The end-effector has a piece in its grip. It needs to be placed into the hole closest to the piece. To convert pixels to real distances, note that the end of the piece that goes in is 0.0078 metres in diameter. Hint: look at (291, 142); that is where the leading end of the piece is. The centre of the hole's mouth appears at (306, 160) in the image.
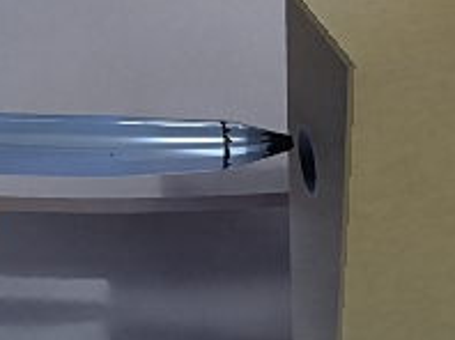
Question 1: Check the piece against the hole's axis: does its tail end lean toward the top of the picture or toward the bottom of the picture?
Up

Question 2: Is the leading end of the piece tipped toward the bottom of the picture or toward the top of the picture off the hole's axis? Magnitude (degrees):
Down, 5.1°

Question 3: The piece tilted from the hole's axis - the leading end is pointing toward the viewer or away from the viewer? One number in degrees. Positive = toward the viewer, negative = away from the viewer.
-4.8

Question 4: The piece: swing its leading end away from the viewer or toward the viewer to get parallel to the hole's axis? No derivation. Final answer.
Toward
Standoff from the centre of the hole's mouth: 1.3 mm

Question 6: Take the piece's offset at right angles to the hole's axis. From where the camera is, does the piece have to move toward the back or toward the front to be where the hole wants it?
front
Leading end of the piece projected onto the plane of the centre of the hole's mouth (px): (299, 141)
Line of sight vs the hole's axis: 77.5°
